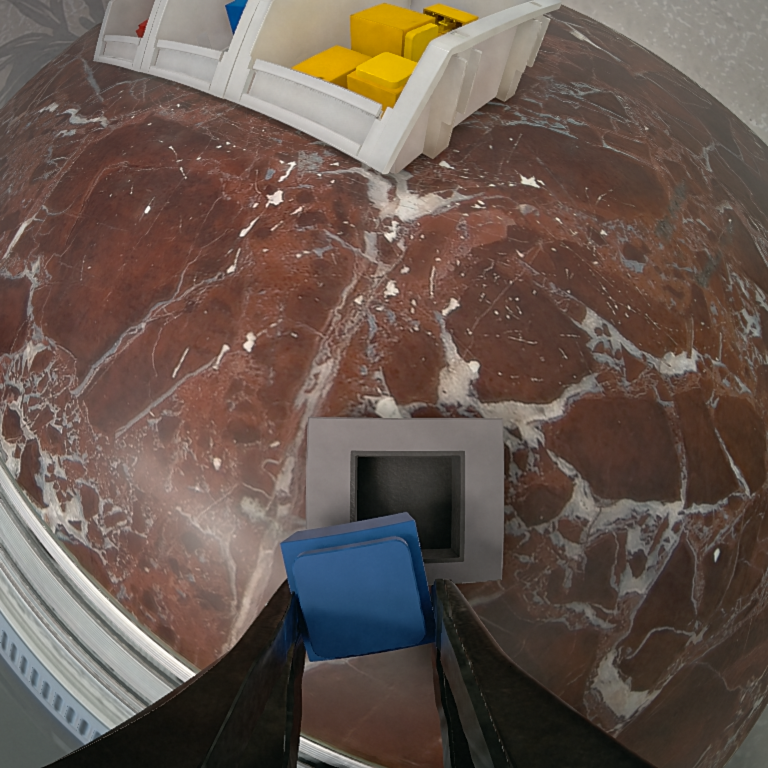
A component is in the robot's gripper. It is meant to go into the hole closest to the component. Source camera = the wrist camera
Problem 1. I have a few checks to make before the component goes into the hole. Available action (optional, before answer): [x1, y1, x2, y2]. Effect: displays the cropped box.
[160, 380, 500, 720]
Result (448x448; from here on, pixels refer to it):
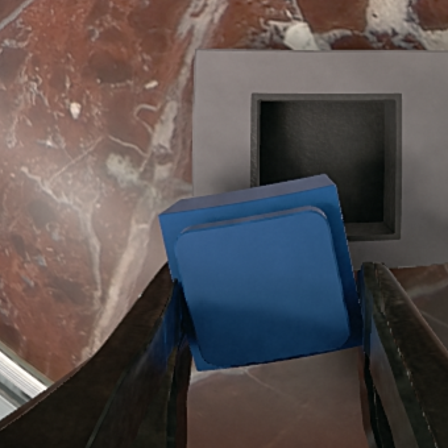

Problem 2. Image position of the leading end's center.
(266, 258)

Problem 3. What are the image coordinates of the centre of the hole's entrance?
(327, 169)

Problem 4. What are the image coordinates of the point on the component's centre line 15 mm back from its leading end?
(264, 278)

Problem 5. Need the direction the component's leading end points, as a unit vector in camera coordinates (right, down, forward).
[-0.03, 0.24, 0.97]

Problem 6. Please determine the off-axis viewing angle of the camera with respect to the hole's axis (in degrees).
8.2

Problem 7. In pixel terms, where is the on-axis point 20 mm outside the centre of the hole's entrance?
(335, 180)

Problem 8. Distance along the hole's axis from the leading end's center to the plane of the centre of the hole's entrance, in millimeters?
Can't tell exactly when looking along the axis: roughly 4 to 17 mm. A side view would settle it.

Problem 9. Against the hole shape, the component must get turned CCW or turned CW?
CW

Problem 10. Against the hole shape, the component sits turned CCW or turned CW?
CCW

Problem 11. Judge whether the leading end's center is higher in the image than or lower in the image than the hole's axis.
Lower

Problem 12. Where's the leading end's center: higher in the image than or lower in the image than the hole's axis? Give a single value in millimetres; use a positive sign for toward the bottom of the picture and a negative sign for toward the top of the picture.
18

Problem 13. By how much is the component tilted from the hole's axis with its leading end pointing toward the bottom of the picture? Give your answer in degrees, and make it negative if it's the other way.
1.5

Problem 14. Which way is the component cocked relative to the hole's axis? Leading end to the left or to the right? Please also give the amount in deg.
0.4 degrees left

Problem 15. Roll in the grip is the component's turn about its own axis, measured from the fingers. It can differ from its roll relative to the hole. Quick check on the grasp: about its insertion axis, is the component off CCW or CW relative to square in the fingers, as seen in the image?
CCW

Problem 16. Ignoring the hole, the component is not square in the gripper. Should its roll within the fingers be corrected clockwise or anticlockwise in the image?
Clockwise
